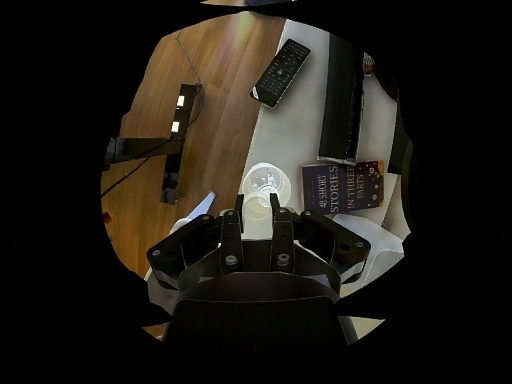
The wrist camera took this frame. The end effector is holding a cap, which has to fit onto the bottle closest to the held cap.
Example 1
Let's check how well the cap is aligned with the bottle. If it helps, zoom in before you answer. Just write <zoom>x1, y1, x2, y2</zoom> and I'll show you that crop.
<zoom>200, 140, 300, 240</zoom>
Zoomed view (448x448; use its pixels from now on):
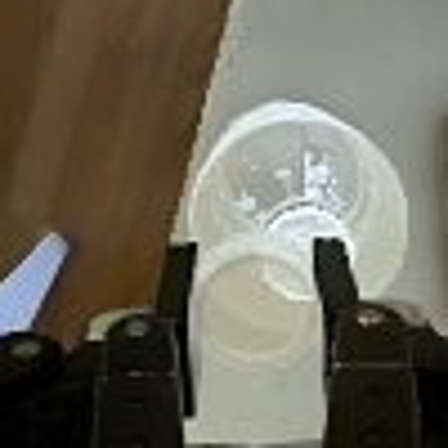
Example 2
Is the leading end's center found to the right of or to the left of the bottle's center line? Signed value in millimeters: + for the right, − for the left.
-12.2
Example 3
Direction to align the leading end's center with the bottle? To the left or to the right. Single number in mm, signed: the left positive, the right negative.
-12.2
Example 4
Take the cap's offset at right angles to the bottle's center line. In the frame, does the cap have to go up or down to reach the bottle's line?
It has to go up in the frame.
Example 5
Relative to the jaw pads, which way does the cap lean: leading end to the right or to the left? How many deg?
0°
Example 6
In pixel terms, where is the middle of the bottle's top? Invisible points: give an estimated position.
(308, 257)
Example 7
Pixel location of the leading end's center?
(256, 294)
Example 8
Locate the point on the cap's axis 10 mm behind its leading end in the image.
(256, 310)
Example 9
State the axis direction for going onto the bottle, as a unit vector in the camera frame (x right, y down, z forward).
[0.01, -0.19, 0.98]
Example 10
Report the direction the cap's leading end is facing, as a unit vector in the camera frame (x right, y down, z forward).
[0.00, -0.26, 0.97]
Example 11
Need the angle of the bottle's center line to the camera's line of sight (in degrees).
13
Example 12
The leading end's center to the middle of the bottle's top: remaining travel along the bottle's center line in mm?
Hard to tell when looking along the axis: about 16 to 38 mm. A look from the side would settle it.
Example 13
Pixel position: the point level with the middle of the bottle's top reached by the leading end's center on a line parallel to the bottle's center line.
(256, 271)
